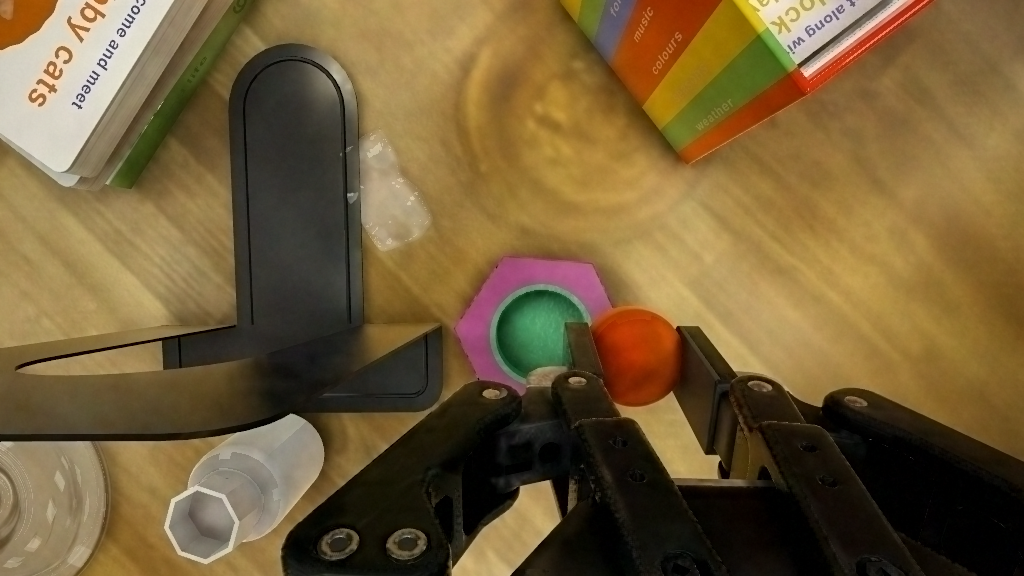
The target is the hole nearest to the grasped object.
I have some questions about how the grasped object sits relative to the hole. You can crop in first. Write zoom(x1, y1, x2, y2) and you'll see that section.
zoom(420, 160, 780, 520)
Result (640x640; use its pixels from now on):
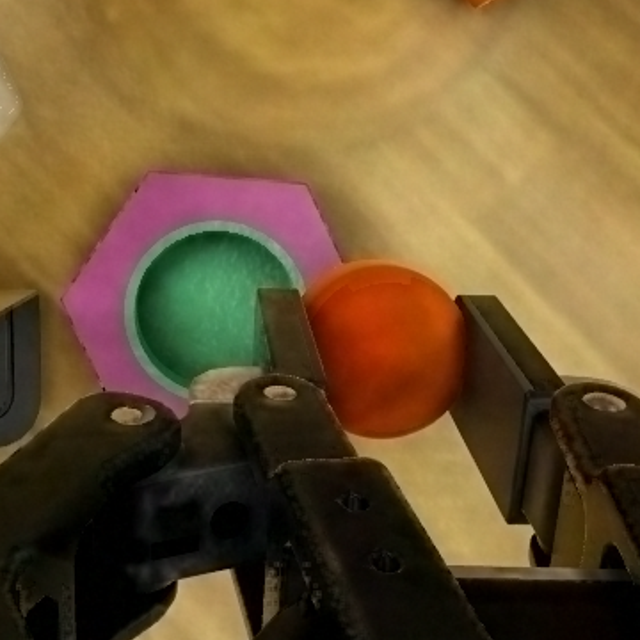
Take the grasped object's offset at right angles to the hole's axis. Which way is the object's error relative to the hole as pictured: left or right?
Right
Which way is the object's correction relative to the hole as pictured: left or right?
Left
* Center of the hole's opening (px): (216, 312)
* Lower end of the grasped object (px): (369, 341)
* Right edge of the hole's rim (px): (298, 313)
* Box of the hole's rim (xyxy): [134, 230, 298, 394]
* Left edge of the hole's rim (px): (134, 312)
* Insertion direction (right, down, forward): [0.03, -0.06, 1.00]
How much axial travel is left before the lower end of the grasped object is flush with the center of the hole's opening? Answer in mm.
Hard to tell from nearly end-on: about 24 to 46 mm. A side view would settle it.
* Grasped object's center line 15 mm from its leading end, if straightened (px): (385, 358)
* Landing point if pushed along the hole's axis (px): (339, 313)
